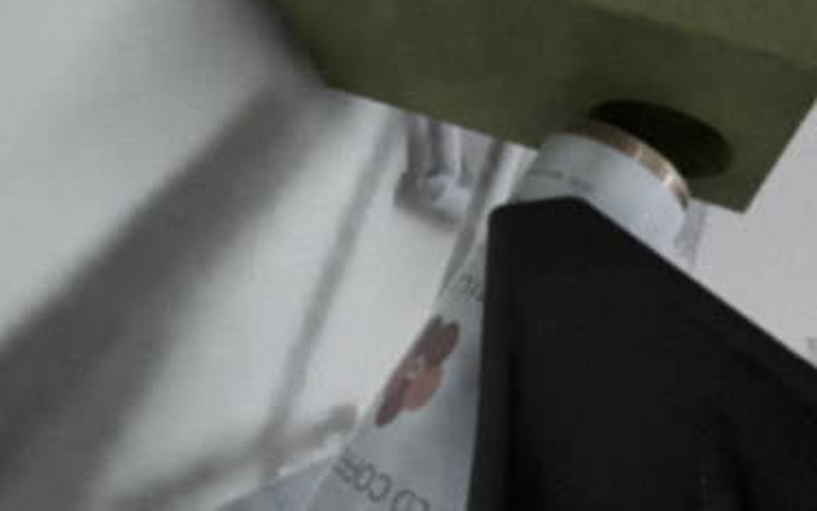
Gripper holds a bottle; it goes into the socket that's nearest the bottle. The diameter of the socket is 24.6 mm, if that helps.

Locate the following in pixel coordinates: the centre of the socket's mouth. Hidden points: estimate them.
[658, 141]
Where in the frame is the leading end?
[624, 163]
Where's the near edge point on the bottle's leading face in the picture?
[633, 131]
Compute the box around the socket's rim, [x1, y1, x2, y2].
[585, 100, 734, 177]
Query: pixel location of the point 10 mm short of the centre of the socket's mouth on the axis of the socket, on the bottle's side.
[641, 198]
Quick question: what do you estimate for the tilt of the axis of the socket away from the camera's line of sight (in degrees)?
65°
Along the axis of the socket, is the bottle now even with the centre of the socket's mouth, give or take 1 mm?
no
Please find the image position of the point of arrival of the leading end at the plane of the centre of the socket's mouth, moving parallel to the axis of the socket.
[636, 128]
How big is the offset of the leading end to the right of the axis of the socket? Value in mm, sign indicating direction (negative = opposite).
-4.0
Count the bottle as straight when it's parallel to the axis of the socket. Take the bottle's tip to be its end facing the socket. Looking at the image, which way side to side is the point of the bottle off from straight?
Right
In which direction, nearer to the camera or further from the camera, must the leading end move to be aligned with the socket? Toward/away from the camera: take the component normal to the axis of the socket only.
further
